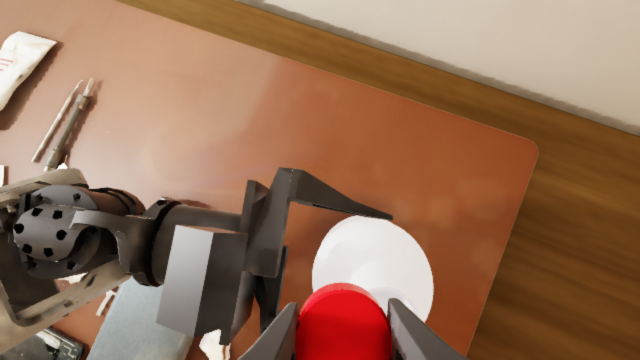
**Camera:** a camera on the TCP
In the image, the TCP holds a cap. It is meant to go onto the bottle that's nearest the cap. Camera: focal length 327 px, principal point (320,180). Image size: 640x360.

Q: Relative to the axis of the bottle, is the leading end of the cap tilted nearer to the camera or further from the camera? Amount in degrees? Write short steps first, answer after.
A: If it were straight, the cap would be seen about 17° from end-on
It's seen about 15° from end-on
Its back end leans 17 - 15 = 2° nearer to the camera, so its leading end points further from the camera
So: further, 2°

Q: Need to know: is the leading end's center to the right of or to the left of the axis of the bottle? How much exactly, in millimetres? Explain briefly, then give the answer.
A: Leading end at (341,328), bottle at (384,321)
Gap along the axis ≈ 6.0 mm
Pushed straight on, it lands at (342,323)
Its miss has a component of 42.3 px to the left
Scale that way ≈ 2.75 px/mm
Offset = 42.3 / 2.75 = 15.4 mm
So: left, 15.4 mm

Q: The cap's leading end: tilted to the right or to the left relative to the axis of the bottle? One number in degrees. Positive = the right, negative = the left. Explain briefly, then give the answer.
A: Leading end at (341,328)
10 mm back along its center line: (342,337)
If it were straight, that would be at (341,338)
The difference has a component of 2.0 px to the right
At about 3.13 px/mm, that's 2.0 / 3.13 = 0.6 mm
Its back end leans asin(0.6 / 10) = 3° that way, so its leading end points to the left
So: -3
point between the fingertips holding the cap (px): (342,316)
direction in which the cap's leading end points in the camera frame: [0.03, 0.17, 0.98]
